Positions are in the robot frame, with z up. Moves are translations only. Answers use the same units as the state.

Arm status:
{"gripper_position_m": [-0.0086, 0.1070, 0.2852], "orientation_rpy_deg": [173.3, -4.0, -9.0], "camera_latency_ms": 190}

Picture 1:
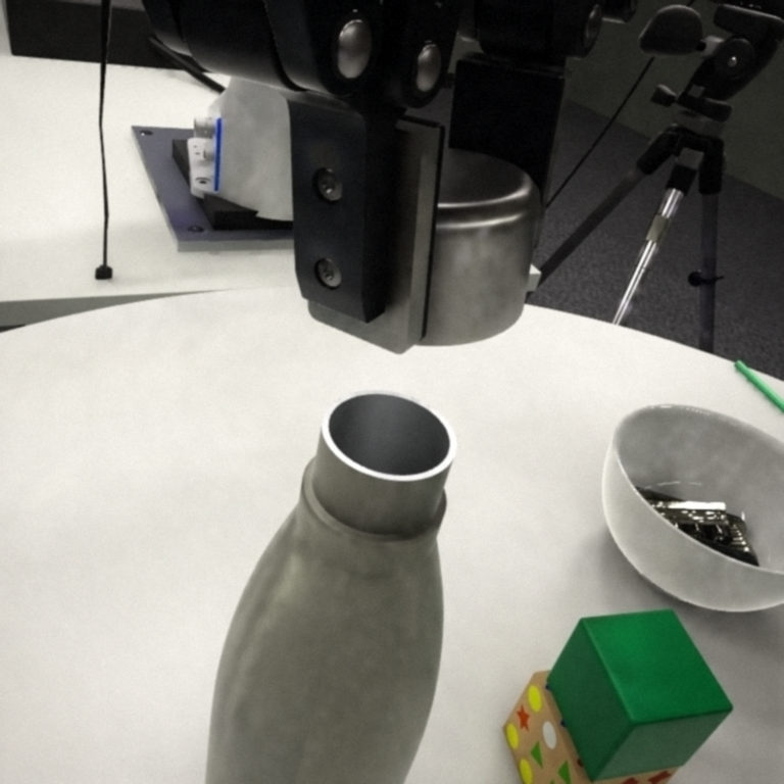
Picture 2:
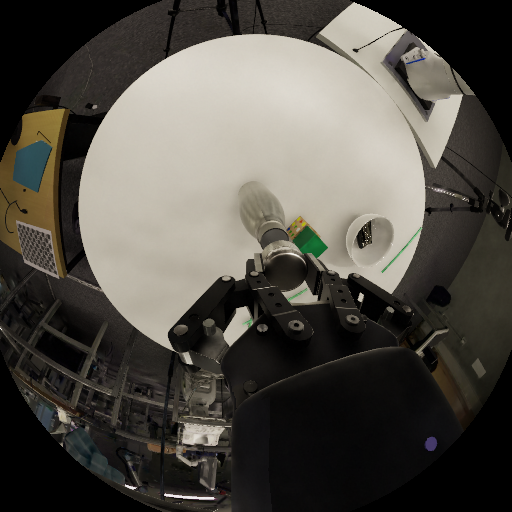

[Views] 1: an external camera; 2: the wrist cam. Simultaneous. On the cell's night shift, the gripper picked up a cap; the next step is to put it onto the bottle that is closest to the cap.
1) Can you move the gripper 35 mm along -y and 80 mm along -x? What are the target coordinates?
[-0.0886, 0.0720, 0.2852]
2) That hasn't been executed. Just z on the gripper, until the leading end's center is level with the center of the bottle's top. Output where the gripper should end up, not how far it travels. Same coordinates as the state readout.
[-0.0086, 0.1070, 0.2486]
